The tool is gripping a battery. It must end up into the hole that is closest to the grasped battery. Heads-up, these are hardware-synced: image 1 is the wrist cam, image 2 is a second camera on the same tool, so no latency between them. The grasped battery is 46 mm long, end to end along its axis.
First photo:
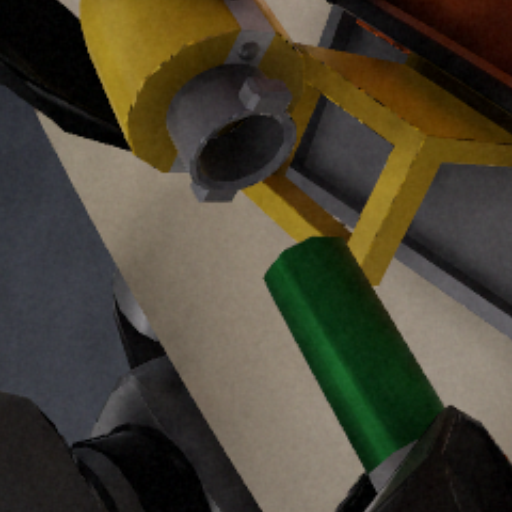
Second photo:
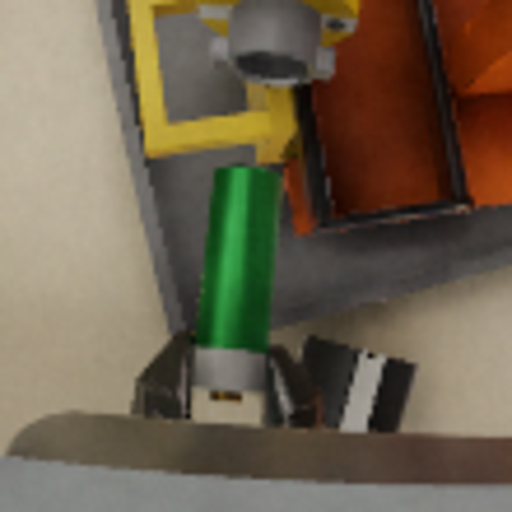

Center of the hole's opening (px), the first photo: (244, 153)
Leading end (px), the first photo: (303, 262)
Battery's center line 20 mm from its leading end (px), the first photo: (361, 364)
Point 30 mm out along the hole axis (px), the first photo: (322, 291)
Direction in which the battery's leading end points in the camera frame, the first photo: [-0.46, -0.76, 0.45]
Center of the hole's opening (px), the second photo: (270, 69)
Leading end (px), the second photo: (248, 173)
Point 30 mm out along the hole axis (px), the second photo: (256, 209)
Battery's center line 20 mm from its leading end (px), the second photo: (238, 270)
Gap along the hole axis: 22.3 mm
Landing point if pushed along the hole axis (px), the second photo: (259, 71)
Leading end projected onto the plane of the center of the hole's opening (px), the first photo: (248, 163)
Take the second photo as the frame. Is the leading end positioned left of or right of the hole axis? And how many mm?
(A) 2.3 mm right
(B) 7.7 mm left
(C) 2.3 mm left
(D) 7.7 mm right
C
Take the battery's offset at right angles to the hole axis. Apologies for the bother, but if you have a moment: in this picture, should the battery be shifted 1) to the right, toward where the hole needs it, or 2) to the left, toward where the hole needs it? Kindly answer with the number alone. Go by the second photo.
1
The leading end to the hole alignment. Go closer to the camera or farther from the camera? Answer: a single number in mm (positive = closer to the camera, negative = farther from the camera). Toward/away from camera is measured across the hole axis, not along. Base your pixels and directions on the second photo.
2.0
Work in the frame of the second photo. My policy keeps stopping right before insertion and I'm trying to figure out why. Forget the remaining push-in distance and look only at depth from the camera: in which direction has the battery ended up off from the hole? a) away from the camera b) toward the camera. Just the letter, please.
a
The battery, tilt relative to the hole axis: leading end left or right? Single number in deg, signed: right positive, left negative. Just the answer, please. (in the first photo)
0.3
